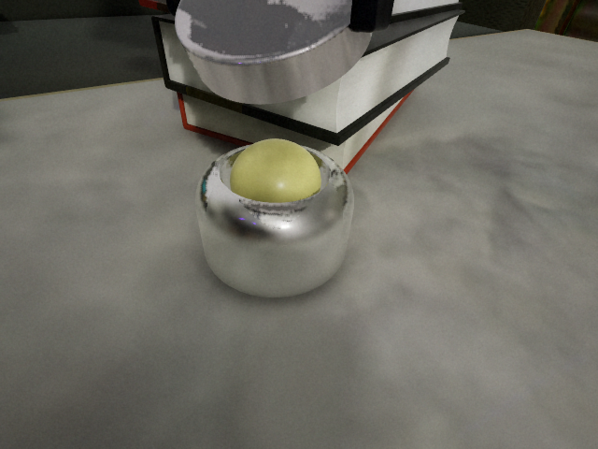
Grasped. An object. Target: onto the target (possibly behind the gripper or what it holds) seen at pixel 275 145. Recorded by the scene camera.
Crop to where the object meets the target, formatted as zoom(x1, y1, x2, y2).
zoom(140, 0, 440, 300)
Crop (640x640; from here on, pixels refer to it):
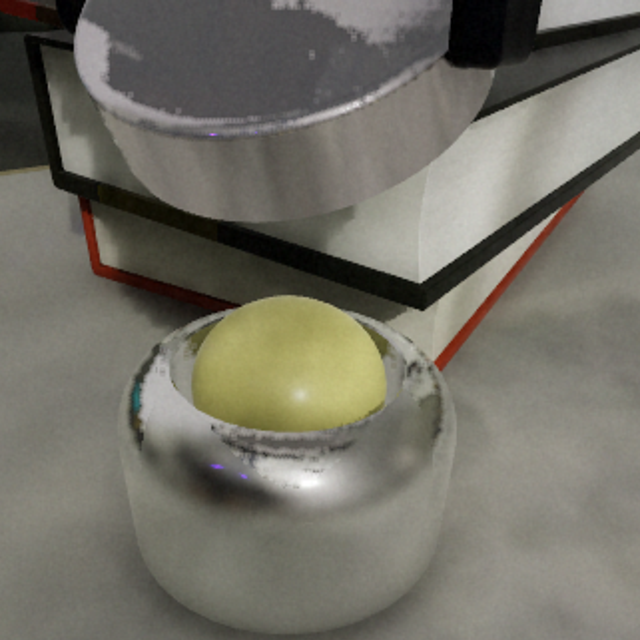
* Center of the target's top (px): (289, 309)
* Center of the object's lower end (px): (298, 77)
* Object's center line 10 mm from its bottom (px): (283, 15)
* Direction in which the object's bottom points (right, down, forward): [0.18, 0.43, 0.88]
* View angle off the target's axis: 63 degrees
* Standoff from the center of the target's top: 0.0415 m
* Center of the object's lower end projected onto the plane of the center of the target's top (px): (297, 310)

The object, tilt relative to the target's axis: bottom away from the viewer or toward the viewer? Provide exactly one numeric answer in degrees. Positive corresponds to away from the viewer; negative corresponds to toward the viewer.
23

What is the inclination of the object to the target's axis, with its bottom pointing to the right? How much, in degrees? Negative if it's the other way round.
14

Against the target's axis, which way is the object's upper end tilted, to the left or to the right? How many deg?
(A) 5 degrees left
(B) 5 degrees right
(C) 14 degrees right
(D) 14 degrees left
D
